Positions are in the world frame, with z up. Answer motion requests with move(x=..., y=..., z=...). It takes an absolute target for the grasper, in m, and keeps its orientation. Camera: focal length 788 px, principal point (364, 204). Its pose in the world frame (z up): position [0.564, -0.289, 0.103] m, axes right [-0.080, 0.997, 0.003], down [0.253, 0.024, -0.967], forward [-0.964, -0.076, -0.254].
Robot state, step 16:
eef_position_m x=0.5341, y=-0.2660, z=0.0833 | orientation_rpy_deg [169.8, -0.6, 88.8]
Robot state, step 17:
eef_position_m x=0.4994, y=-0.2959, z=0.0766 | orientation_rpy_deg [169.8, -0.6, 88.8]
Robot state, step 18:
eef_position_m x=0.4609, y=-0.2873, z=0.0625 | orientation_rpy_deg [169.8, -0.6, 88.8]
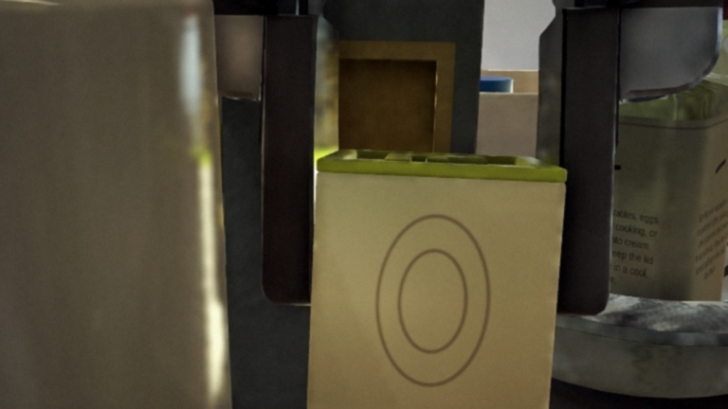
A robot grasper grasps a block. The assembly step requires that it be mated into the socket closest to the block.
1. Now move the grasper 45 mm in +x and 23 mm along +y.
move(x=0.5059, y=-0.2643, z=0.0625)
